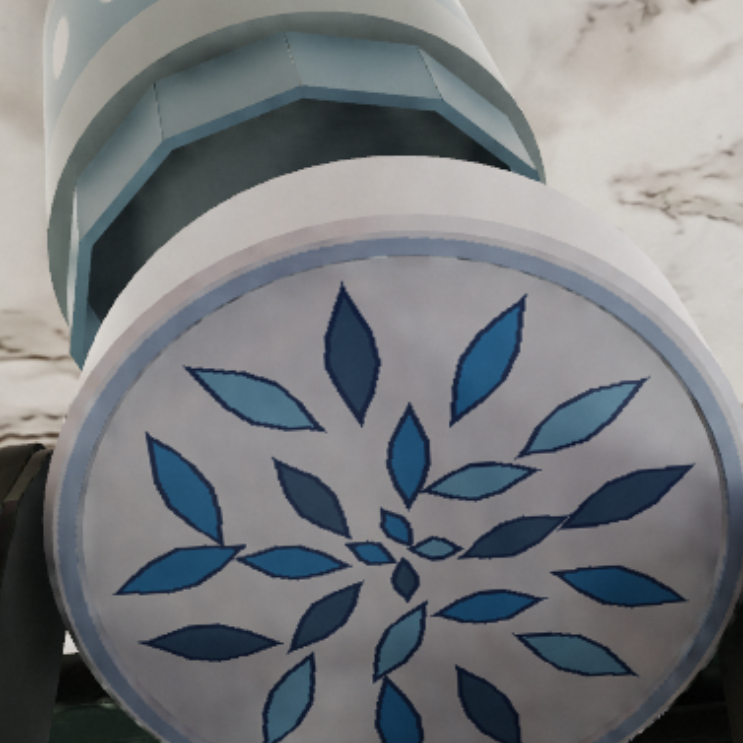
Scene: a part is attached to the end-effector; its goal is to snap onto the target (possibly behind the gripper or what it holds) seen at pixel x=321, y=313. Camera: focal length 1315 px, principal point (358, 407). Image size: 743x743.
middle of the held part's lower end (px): (395, 467)
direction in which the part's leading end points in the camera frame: [-0.02, -0.47, 0.88]
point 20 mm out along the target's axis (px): (353, 429)
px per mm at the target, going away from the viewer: 6.9
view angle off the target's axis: 38°
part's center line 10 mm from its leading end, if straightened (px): (417, 540)
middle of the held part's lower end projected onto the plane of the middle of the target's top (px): (347, 308)
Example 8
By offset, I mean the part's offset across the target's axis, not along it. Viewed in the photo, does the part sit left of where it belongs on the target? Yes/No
No
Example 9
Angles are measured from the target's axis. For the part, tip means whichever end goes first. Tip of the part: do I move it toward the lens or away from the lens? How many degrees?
Toward the lens, 15°
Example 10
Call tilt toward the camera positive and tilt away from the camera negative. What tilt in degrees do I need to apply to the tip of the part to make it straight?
+15°
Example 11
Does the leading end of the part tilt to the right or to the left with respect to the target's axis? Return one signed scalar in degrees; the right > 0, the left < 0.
+6
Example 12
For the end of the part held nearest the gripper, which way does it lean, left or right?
left
